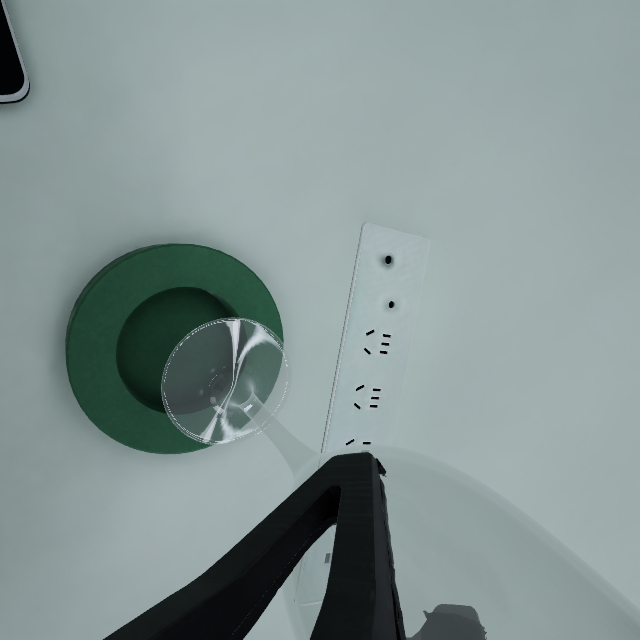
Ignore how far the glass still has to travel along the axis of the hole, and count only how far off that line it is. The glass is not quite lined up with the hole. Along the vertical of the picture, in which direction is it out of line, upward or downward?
Downward
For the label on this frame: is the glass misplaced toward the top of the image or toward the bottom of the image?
Bottom
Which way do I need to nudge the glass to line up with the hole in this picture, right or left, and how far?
Left, 14 mm
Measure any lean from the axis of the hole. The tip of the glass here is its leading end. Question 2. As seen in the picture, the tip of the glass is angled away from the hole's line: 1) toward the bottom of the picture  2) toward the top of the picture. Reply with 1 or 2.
2
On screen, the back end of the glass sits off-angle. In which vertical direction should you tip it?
Up
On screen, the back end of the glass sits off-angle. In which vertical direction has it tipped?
Down
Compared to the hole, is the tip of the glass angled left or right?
Right.
